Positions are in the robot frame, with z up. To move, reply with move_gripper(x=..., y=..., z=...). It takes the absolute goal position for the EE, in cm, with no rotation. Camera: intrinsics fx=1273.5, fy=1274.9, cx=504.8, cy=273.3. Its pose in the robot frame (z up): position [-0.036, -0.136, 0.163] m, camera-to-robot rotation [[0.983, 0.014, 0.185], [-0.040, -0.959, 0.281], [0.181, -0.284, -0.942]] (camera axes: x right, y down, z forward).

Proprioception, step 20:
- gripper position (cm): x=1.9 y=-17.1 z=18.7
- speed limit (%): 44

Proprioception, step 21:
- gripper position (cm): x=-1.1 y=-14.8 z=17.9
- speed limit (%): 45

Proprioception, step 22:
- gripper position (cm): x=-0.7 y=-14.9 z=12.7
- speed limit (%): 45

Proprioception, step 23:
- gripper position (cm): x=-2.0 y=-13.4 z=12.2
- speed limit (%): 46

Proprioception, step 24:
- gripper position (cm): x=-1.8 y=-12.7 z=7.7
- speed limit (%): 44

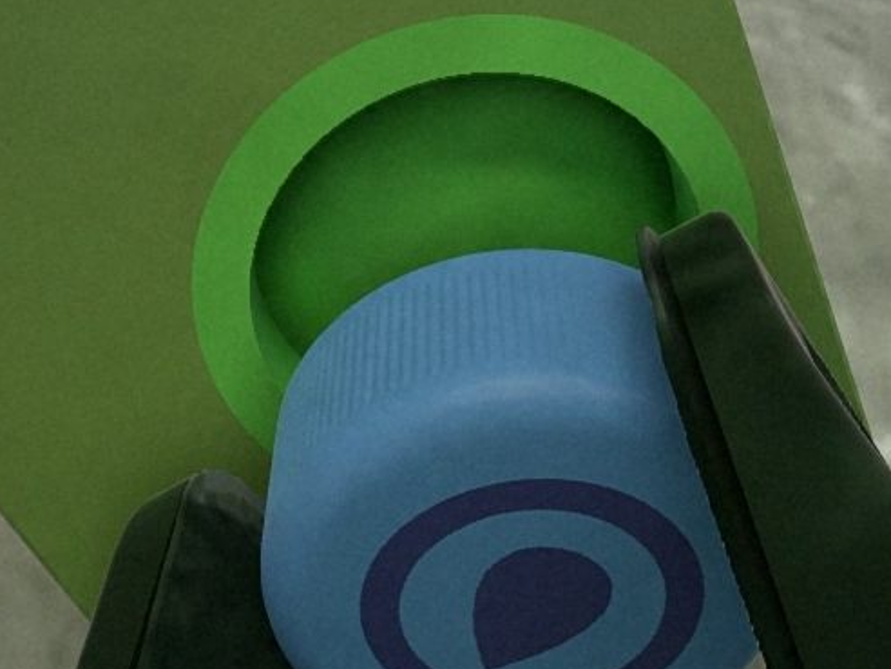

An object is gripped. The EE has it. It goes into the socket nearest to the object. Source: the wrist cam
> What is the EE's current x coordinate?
-1.8
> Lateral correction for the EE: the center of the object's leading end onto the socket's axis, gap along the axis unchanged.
move_gripper(x=-1.9, y=-12.2, z=8.1)
